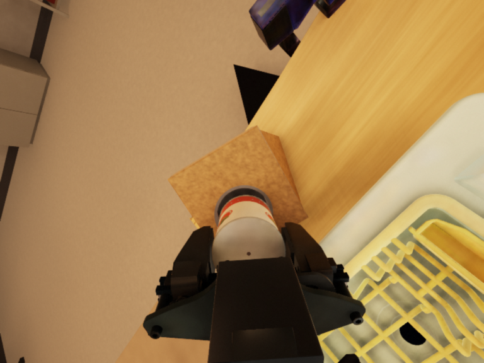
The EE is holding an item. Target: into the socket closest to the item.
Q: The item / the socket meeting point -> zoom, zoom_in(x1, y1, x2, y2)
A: zoom_in(190, 160, 310, 280)
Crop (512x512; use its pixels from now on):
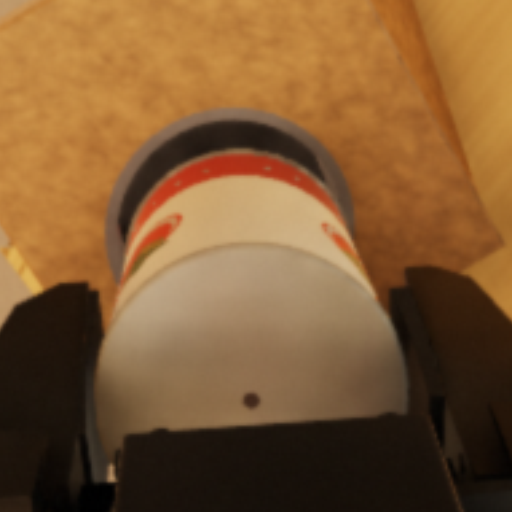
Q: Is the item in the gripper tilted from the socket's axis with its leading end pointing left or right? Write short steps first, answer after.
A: Leading end at x=239, y=261
50 mm back along its center line: x=248, y=371
If it were straight, that would be at x=274, y=370
The difference has a component of 25.1 px left
At about 6.52 px/mm, that's 25.1 / 6.52 = 3.8 mm
Its back end leans asin(3.8 / 50) = 4° that way, so its leading end points right
Answer: right
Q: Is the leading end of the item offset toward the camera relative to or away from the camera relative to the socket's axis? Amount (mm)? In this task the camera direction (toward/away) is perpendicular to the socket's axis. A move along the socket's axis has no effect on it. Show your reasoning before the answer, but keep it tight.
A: Leading end at x=239, y=261, socket at x=231, y=231
Gap along the axis ≈ 9.9 mm
Pushed straight in, it lands at x=234, y=245
Its miss has a component of 14.5 px away from the camera
Scale that way ≈ 4.58 px/mm
Offset = 14.5 / 4.58 = 3.2 mm
Answer: away, 3.2 mm
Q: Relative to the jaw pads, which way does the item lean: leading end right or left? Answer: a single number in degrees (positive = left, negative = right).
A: 0
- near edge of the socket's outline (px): x=196, y=125
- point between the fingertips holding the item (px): x=246, y=337
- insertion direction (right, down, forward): [-0.09, -0.18, 0.98]
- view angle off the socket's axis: 19°
